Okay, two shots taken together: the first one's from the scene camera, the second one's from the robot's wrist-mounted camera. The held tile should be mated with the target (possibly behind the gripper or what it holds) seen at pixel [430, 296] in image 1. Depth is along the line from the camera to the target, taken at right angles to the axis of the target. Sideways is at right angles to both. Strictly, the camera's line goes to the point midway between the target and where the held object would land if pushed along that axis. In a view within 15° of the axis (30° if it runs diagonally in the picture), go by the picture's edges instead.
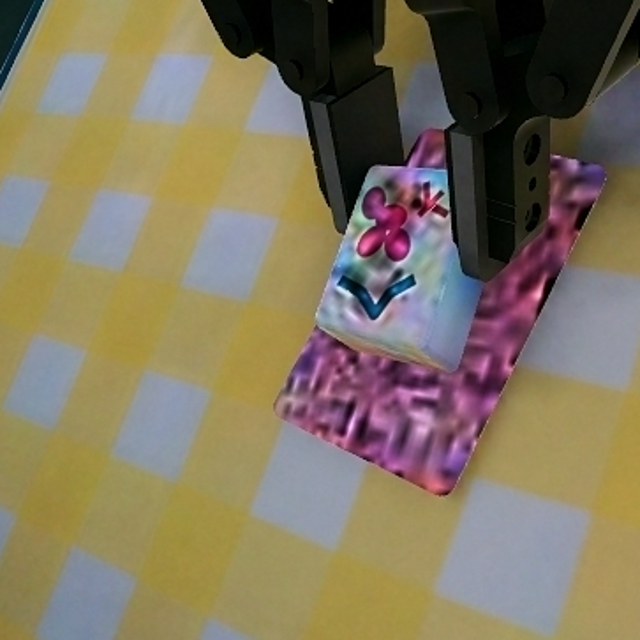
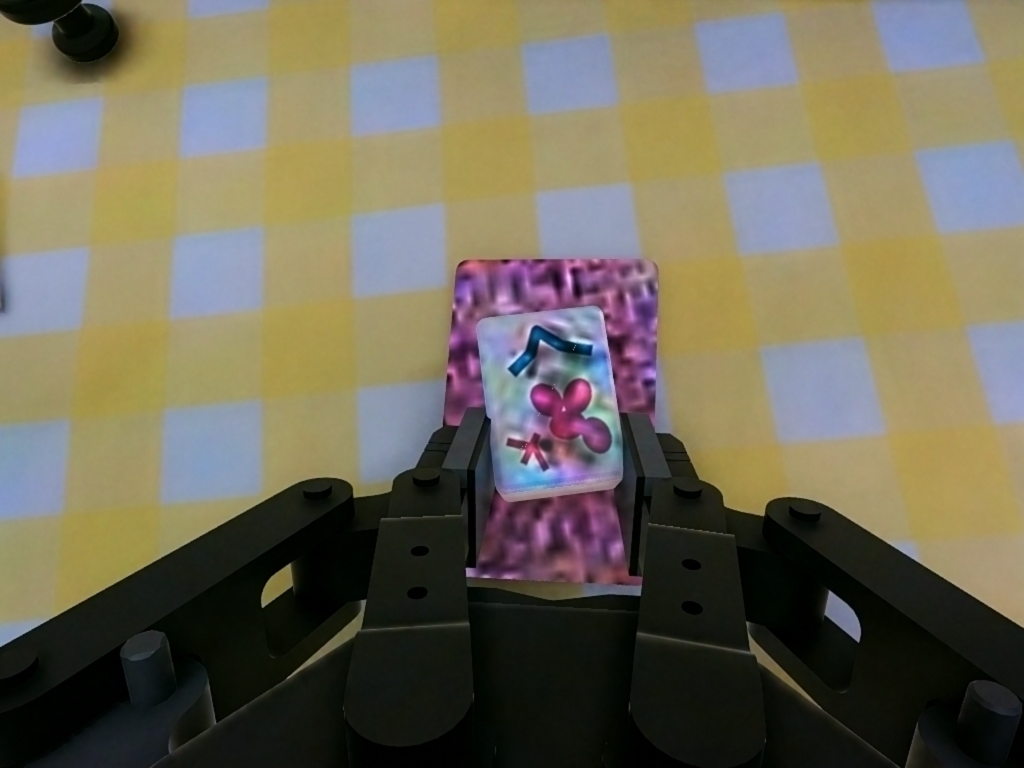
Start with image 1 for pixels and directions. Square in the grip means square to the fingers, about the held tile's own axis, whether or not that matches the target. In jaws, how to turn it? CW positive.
+9°
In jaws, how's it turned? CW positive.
-9°
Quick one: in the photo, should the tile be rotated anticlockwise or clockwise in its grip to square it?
It should be rotated clockwise in its grip.
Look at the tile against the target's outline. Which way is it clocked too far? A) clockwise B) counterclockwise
B
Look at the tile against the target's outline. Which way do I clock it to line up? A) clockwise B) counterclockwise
A
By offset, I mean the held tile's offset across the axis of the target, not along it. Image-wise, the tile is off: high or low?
High
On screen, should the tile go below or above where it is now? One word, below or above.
below
